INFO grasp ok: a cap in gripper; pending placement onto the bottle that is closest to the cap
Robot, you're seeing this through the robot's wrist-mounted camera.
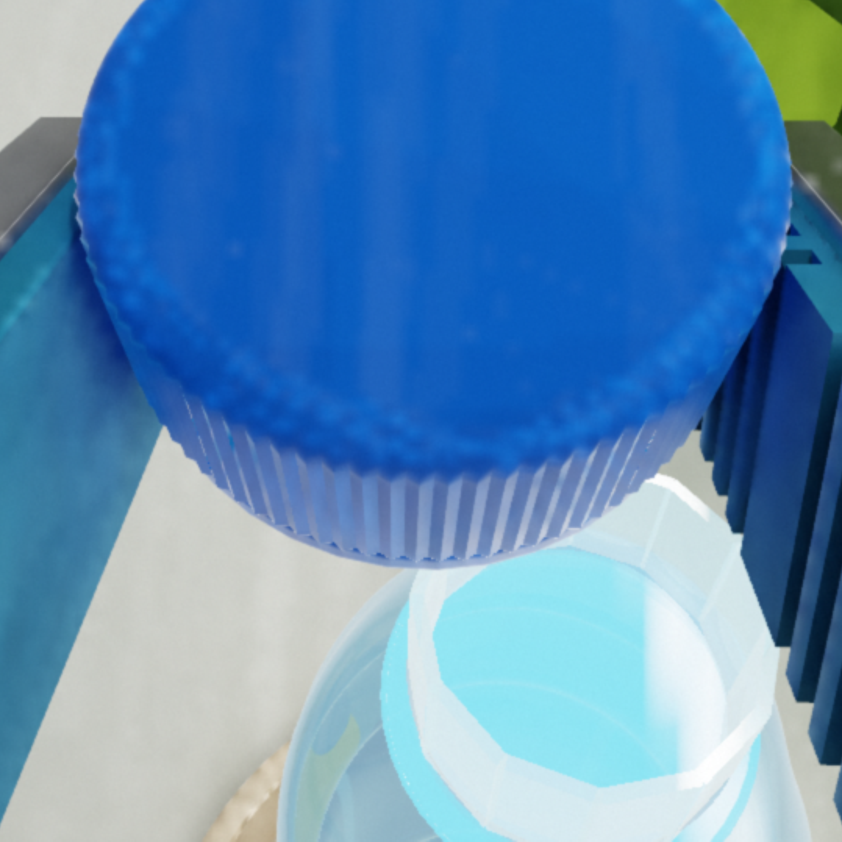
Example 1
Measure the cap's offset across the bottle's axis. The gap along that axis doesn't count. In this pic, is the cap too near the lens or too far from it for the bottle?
Too far

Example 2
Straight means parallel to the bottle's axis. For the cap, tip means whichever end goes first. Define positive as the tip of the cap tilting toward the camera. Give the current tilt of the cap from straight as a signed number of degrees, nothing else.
-13

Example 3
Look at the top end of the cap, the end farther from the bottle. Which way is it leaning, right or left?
Right

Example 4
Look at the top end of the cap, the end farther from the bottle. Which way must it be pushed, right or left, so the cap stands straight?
Left

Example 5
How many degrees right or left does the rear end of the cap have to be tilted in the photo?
2° left.

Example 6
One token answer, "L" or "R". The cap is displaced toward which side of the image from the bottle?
L

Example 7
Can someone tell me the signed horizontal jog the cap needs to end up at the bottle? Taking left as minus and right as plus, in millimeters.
+17.9 mm
